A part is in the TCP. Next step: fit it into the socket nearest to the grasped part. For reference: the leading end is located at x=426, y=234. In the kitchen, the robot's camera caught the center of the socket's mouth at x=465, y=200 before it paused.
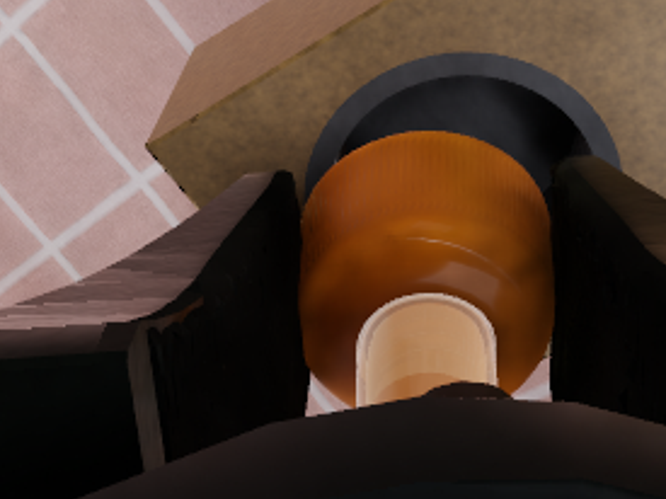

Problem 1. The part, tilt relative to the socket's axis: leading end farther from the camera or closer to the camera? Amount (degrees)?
4° closer

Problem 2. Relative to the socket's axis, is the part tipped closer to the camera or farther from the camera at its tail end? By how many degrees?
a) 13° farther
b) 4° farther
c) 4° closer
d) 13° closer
b

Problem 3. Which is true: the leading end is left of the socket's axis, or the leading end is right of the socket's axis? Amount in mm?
5.4 mm left

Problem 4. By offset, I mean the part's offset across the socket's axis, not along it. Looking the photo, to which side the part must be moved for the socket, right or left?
Right
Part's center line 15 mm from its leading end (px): x=425, y=306
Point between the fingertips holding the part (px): x=426, y=249
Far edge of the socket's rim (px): x=468, y=314
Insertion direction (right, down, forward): [-0.09, -0.40, 0.91]
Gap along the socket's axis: 9.3 mm
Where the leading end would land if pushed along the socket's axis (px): x=426, y=200
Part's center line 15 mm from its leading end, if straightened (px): x=426, y=299
